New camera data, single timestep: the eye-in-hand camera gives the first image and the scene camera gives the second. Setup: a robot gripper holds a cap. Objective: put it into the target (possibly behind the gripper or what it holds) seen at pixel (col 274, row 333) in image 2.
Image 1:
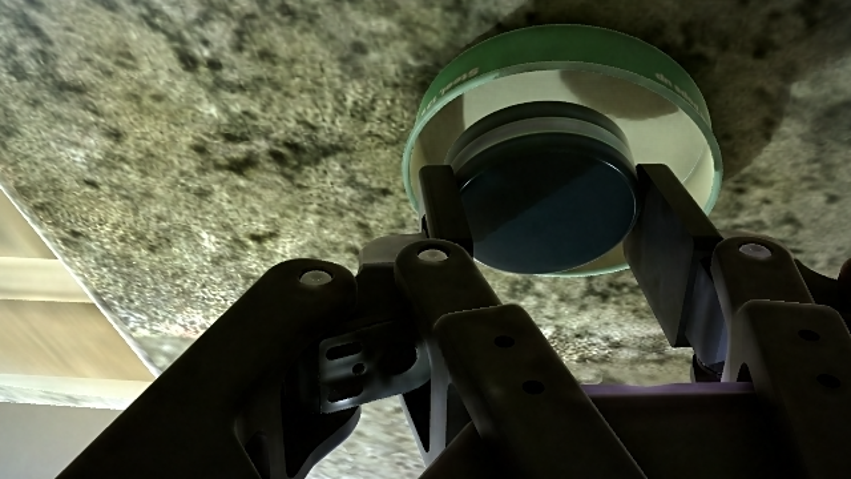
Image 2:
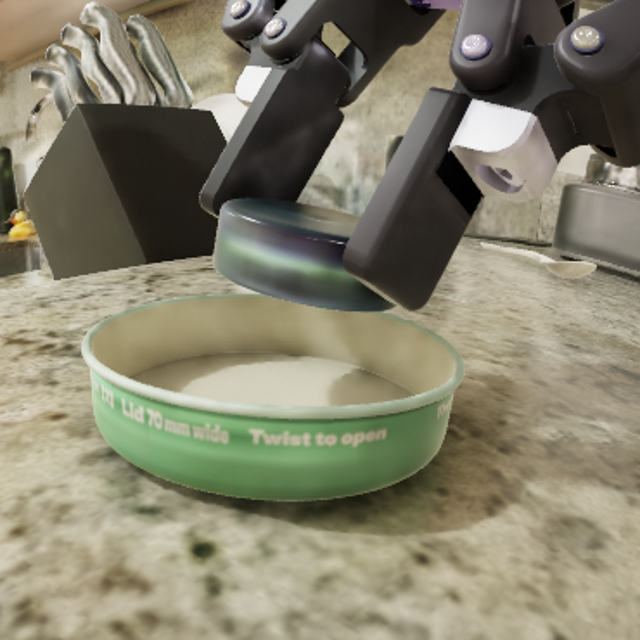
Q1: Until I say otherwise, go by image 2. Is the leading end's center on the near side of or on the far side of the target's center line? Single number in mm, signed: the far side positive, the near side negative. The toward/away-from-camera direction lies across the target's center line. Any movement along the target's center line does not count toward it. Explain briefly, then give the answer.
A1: Image 2: leading end at (307, 278), target at (274, 333)
Image 1: leading end at (536, 171), target at (556, 187)
Let g be the gap along the axis, d the offset away from image 2's camera, and s the offset to the right in image 2
s ≈ 5.9 mm
In image 2 it looks 12.1 mm out along the axis: 0.96 g + 0.27 d - 0.01 s = 12.1
In image 1 it looks -3.3 mm out along the axis: 0.75 g - 0.51 d - 0.42 s = -3.3
Solving: g = 8.6 mm, d = 14.3 mm
Final answer: +14.3

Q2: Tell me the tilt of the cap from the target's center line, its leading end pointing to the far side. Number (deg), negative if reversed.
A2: +4

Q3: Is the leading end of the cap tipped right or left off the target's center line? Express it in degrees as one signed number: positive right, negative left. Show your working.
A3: Leading end at (307, 278)
10 mm back along its center line: (316, 233)
If it were straight, that would be at (309, 232)
The difference has a component of 6.2 px right
At about 4.87 px/mm, that's 6.2 / 4.87 = 1.3 mm
Its rear end leans asin(1.3 / 10) = 7° that way, so its leading end points left
Final answer: -7

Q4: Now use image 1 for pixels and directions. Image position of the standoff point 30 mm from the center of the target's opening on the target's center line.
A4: (551, 294)

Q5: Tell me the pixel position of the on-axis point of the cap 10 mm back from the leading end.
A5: (541, 206)

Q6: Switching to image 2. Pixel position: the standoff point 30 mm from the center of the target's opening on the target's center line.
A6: (281, 176)

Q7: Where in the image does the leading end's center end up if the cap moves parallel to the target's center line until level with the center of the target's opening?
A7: (304, 317)

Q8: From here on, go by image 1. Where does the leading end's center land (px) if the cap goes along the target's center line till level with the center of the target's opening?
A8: (538, 142)
